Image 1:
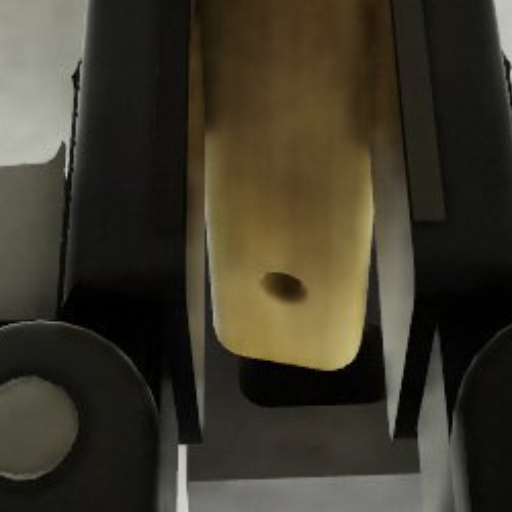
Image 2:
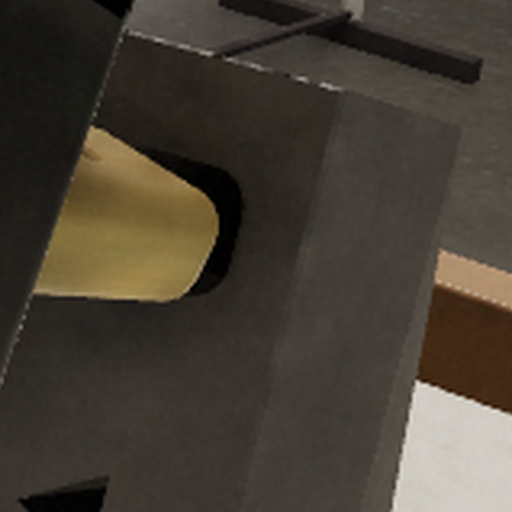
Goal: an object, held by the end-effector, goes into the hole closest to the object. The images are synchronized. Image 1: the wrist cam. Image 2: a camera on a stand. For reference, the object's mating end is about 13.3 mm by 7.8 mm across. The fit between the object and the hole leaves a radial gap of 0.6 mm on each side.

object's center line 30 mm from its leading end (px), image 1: (290, 111)
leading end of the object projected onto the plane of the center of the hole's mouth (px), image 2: (175, 220)
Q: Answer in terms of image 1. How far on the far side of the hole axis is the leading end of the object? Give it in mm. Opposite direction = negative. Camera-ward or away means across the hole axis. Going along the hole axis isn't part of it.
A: -0.4
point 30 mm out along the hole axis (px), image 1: (322, 148)
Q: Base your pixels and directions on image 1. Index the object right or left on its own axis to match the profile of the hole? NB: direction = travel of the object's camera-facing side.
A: right
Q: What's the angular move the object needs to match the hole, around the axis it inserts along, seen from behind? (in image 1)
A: 14 degrees counterclockwise
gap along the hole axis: 4.7 mm
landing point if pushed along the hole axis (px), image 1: (289, 365)
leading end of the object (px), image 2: (143, 216)
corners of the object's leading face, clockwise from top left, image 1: (232, 293), (362, 315), (349, 383), (215, 359)
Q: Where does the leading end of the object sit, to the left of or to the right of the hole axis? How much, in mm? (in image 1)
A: left, 2.4 mm
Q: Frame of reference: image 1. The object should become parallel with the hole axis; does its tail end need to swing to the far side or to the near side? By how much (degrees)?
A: 0°
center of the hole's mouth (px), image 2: (144, 213)
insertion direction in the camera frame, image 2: [0.33, -0.08, 0.94]
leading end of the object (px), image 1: (289, 337)
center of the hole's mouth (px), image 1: (315, 363)
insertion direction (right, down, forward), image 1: [0.04, 0.71, 0.70]
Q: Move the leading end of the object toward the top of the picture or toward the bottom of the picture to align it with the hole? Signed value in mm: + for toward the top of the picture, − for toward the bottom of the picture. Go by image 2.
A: 0.2
